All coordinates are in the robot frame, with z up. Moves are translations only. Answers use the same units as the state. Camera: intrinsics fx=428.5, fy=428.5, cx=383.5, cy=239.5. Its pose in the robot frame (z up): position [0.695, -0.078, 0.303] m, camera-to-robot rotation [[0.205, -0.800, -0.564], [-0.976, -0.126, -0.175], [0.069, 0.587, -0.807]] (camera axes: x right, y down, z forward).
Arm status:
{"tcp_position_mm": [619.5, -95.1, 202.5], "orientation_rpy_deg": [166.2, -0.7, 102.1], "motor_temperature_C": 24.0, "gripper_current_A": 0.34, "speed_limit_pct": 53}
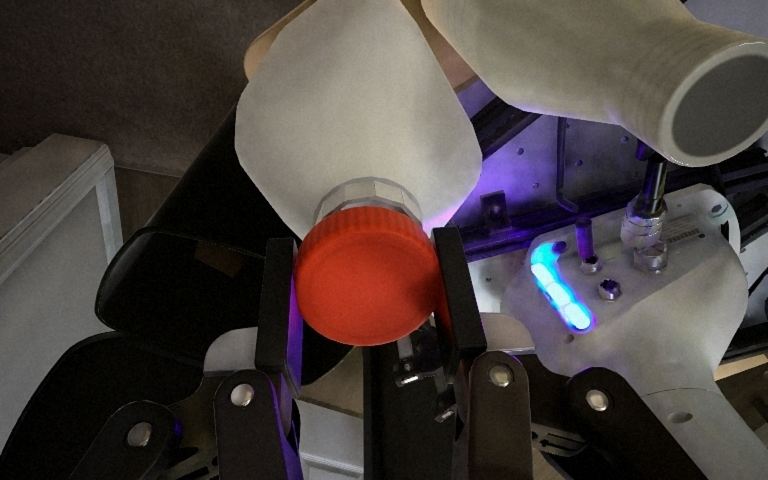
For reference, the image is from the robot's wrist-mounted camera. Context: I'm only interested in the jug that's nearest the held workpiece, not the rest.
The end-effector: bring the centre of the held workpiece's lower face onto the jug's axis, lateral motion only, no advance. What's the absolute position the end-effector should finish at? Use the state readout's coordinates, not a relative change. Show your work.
Now at [619.5, -95.1, 202.5]
Move by [0.3, -1.6, 0.0]
x: 619.5 + 0.3 = 619.8
y: -95.1 - 1.6 = -96.7
z: 202.5 + 0.0 = 202.5
Answer: [619.8, -96.7, 202.5]
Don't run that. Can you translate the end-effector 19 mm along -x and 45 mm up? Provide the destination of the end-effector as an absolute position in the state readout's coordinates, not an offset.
[600.5, -95.1, 247.5]
